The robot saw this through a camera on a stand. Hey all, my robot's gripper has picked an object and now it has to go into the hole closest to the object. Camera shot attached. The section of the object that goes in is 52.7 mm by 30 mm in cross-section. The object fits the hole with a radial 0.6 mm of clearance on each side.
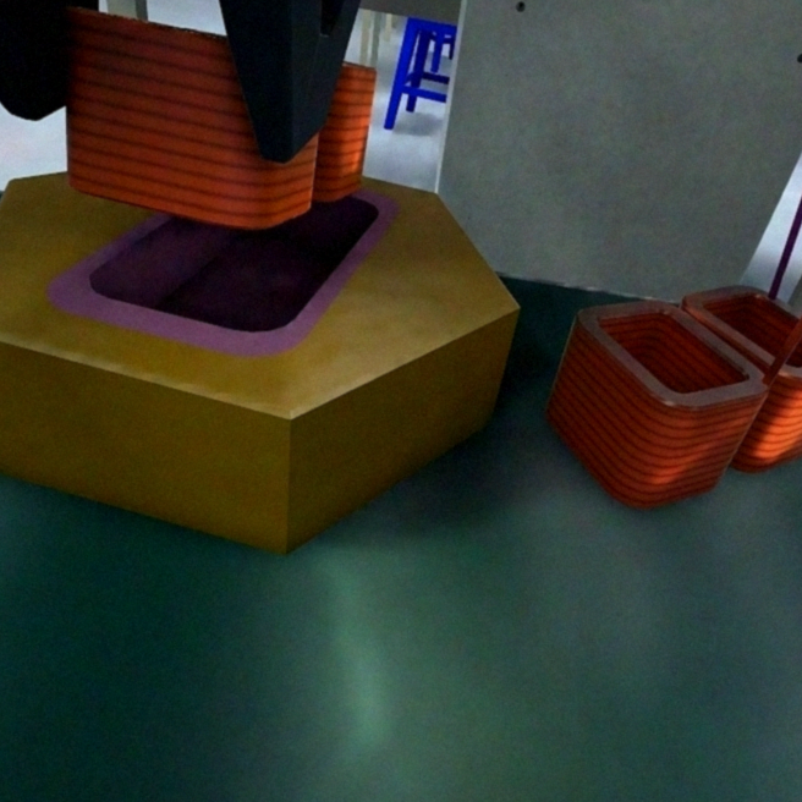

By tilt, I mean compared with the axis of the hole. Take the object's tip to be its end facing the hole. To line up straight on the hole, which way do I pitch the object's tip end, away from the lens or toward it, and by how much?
Away from the lens, 11°
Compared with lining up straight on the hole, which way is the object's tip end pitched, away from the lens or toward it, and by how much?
Toward the lens, 11°
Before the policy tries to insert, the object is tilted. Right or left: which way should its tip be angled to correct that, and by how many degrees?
Right, 5 degrees
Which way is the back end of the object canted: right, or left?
It's canted right.
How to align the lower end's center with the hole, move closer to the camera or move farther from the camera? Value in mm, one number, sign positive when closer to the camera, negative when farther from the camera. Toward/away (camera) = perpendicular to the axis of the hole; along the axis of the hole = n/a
4
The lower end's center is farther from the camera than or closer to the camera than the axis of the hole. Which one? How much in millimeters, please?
farther, 4 mm
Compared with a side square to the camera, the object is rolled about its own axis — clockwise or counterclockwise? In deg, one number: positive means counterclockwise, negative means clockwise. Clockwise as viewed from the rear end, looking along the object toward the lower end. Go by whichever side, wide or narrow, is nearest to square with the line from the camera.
-25
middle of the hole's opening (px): (256, 239)
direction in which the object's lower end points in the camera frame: [-0.19, 0.90, 0.39]
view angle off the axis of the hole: 64 degrees
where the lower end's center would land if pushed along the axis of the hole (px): (240, 227)
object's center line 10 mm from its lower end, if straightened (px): (238, 127)
